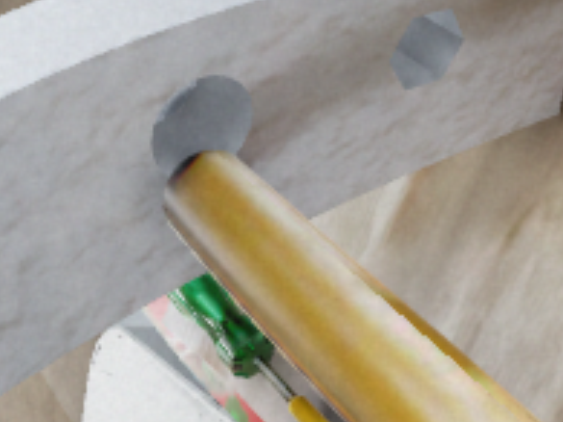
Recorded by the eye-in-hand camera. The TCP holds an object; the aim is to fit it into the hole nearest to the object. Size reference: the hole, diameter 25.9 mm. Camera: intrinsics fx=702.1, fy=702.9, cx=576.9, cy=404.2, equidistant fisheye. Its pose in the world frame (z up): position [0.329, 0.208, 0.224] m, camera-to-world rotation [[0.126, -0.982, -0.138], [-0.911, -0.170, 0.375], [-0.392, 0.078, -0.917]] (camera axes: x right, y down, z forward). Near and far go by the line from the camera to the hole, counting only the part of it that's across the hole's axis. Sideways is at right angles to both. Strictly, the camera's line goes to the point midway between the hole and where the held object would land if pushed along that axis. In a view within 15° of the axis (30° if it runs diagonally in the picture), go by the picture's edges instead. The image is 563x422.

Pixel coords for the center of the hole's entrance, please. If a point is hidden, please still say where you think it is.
[203, 129]

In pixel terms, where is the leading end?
[198, 185]

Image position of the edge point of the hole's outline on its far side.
[230, 160]

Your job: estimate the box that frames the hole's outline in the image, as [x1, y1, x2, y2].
[151, 75, 252, 180]

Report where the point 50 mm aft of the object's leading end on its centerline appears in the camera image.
[322, 316]

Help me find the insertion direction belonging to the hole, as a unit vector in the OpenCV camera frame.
[-0.72, -0.65, 0.25]

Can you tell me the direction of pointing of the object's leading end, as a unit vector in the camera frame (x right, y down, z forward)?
[-0.73, -0.64, 0.23]

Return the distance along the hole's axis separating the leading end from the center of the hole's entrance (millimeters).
7.0 mm

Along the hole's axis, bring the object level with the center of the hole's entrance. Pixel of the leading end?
[185, 170]

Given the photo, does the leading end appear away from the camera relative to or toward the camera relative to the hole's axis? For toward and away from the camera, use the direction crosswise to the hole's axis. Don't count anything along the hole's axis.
away

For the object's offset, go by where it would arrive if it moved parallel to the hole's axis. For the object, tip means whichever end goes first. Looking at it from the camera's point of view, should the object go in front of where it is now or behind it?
front

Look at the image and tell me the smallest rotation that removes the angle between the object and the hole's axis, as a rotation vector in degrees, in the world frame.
[-1, 1, 0]

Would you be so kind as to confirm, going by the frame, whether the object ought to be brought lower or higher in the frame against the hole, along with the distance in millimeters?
Higher, 9.2 mm

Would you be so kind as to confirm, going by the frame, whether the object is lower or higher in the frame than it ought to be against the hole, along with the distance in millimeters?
Lower, 9.2 mm

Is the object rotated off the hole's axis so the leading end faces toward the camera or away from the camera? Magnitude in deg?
toward, 1°

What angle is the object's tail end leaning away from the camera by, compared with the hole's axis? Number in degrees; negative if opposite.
1

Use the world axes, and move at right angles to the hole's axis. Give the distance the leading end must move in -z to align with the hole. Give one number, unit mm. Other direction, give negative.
-0.7

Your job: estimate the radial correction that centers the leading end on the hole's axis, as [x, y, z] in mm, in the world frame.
[9.1, -5.4, 0.7]

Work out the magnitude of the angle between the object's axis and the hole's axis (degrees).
2°

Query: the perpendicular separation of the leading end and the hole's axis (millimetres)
10.6 mm
